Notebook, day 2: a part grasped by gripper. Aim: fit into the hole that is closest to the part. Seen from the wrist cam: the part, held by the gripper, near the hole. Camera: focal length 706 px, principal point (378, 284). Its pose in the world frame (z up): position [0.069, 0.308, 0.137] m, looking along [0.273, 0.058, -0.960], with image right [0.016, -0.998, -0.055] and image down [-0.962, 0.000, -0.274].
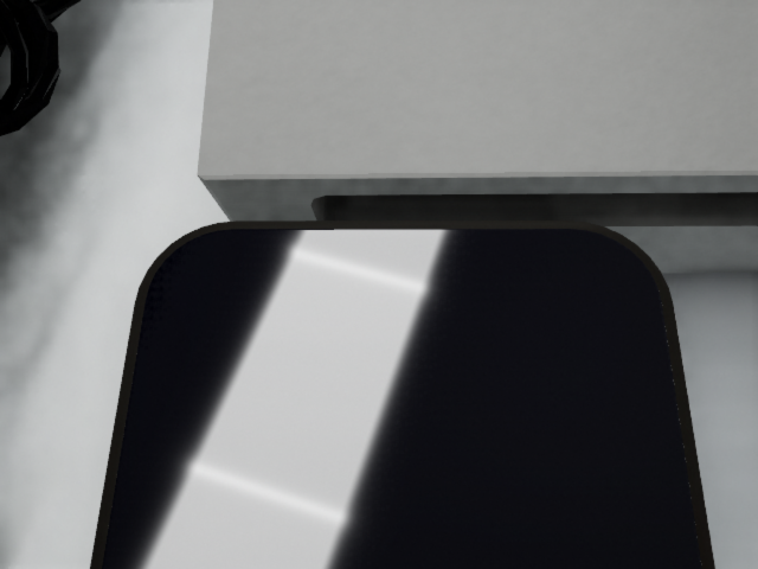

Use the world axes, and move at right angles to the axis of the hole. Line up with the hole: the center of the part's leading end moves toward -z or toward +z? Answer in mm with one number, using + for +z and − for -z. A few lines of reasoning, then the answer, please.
Move to the right ≈ 22.8 mm, along [0.00, -1.00, 0.09]
Move further from the camera ≈ 9.7 mm, along [0.00, -0.09, -1.00]
z: 22.8 × 0.09 + 9.7 × -1.0 = -7.6 mm
=> -7.6

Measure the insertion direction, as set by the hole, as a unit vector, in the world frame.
[1.00, 0.00, 0.00]

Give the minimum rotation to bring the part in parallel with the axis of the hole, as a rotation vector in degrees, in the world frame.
[0, -8, 0]

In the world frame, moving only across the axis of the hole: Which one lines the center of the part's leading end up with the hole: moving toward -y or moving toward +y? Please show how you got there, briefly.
Move to the right ≈ 22.8 mm, along [0.00, -1.00, 0.09]
Move further from the camera ≈ 9.7 mm, along [0.00, -0.09, -1.00]
y: 22.8 × -1.0 + 9.7 × -0.09 = -23.7 mm
=> -y

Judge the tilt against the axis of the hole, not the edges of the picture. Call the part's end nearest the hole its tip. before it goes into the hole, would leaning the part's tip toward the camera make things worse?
no

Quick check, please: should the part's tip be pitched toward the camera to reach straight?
Yes

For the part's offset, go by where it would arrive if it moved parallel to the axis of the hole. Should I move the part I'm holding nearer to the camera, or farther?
I should move it farther.

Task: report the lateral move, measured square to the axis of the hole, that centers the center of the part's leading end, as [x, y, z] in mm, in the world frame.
[0.0, -23.6, -7.6]

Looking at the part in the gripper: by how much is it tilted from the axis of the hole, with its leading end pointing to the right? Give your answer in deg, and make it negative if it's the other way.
-1
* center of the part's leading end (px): (400, 230)
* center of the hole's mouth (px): (554, 211)
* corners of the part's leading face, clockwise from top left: (193, 215), (612, 214), (595, 245), (211, 245)
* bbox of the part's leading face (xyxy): [193, 214, 612, 245]
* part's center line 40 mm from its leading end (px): (398, 523)
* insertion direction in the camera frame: [0.02, -0.96, 0.27]
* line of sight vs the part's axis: 62°
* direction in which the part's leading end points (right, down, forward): [0.02, -0.92, 0.40]
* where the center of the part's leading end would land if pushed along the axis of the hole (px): (401, 192)
